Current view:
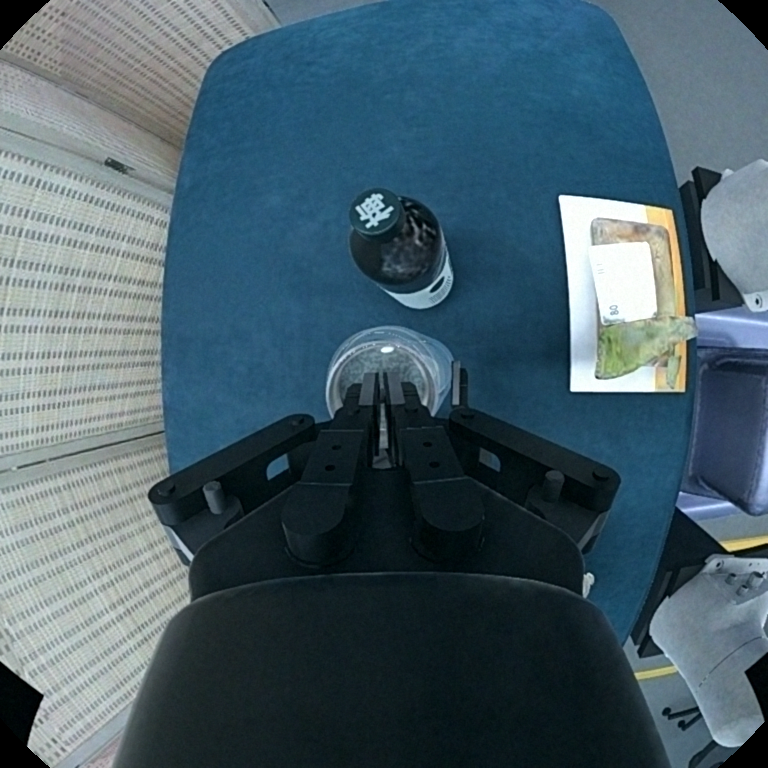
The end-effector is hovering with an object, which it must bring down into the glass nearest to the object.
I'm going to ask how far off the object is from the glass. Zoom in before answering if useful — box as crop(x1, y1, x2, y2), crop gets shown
crop(290, 280, 510, 500)
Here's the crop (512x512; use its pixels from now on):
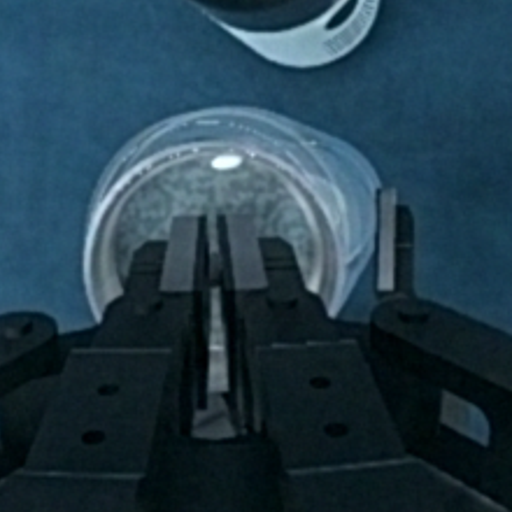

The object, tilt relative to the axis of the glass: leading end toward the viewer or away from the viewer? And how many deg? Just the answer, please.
11° away

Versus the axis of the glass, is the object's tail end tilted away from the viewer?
no

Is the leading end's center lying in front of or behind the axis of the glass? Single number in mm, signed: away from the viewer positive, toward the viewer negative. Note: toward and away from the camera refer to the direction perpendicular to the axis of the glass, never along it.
-3.8

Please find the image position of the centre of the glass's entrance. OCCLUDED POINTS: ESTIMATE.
(207, 244)

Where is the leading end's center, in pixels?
(213, 244)

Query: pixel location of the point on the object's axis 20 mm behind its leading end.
(214, 269)

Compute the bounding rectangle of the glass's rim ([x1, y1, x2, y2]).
[98, 127, 323, 360]

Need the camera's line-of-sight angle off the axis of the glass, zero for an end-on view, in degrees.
16

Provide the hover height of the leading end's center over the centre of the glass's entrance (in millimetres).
8.4

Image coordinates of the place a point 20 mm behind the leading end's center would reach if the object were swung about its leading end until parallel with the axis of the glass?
(188, 253)

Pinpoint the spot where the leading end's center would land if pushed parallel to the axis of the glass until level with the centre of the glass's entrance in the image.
(222, 241)
